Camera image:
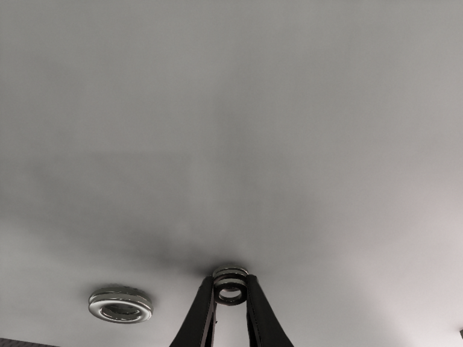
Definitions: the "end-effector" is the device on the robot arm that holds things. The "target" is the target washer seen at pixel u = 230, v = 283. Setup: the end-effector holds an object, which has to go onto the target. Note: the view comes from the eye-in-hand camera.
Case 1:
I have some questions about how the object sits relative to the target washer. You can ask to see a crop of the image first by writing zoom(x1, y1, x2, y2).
zoom(170, 240, 270, 340)
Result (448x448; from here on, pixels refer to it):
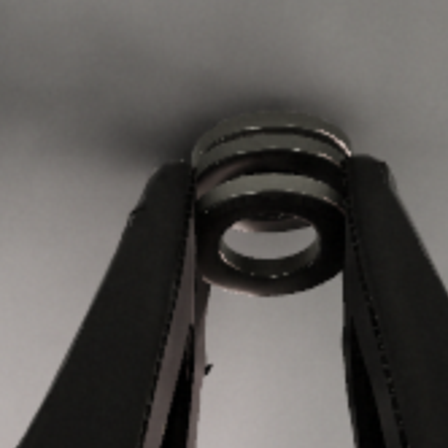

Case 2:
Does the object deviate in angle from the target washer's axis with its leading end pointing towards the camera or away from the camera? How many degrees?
7° away

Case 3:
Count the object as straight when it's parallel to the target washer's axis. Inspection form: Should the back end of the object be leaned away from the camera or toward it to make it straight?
The back end should be leaned 7° away from the camera.

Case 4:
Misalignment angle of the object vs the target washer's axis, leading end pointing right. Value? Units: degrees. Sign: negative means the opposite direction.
0

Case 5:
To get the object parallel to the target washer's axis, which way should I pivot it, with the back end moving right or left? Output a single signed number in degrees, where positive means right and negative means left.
0

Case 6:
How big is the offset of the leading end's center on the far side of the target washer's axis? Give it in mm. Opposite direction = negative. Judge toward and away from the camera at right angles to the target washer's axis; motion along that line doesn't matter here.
-1.9

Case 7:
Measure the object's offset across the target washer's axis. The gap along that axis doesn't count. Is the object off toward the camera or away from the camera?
toward the camera

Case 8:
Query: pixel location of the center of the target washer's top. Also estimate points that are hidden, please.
[271, 195]

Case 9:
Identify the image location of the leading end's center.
[269, 228]

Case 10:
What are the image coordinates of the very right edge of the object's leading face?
[356, 225]

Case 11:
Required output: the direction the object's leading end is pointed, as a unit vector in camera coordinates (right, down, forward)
[-0.03, -0.42, 0.90]

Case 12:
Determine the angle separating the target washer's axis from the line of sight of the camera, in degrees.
64

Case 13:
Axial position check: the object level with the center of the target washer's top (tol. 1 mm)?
no

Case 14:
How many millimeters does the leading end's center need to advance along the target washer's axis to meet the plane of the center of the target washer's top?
4.4 mm

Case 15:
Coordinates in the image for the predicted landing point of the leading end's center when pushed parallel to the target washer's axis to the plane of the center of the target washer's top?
[268, 187]
